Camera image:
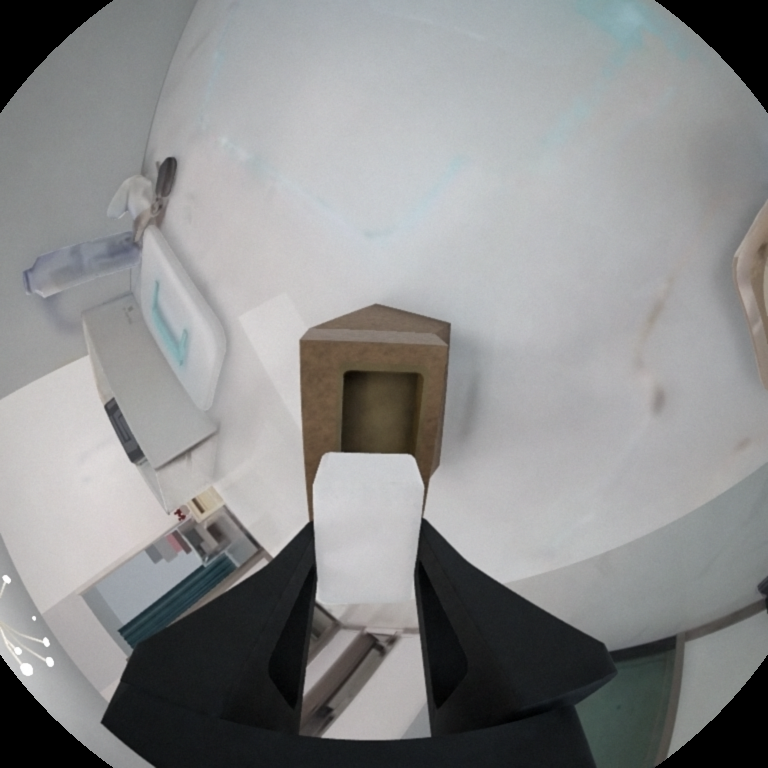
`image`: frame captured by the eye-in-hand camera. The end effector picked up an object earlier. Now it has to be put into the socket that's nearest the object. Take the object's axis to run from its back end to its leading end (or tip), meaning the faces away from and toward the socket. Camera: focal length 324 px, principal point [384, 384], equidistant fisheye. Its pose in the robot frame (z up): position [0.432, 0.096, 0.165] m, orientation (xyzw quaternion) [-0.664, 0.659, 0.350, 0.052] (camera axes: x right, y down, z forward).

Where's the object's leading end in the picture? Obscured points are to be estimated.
[365, 515]
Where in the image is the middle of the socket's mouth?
[378, 430]
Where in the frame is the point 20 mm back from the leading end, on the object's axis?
[365, 548]
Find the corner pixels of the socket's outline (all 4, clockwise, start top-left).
[339, 369], [424, 372], [412, 479], [339, 478]
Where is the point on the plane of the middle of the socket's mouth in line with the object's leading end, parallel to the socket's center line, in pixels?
[363, 461]
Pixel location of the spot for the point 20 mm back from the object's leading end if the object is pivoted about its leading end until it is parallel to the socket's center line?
[367, 555]
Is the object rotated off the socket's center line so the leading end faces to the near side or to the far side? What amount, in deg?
far side, 9°
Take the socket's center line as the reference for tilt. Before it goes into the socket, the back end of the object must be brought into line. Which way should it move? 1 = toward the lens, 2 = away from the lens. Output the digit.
2
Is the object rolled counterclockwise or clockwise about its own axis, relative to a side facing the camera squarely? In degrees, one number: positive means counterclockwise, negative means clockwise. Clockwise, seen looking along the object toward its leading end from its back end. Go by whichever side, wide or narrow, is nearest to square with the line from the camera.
-1
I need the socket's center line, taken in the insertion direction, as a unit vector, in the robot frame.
[-0.05, 0.60, -0.80]
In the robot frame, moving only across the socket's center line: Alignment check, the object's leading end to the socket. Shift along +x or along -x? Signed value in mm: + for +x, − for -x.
+15.7
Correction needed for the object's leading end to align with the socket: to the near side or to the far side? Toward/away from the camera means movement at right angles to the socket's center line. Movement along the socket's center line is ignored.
near side
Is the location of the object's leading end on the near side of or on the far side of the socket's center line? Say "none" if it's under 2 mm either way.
far side
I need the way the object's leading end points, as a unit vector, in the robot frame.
[-0.22, 0.58, -0.78]
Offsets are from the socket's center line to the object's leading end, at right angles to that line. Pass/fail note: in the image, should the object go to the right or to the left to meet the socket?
To the right
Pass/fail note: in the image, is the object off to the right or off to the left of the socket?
Off to the left
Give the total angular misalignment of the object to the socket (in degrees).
9°
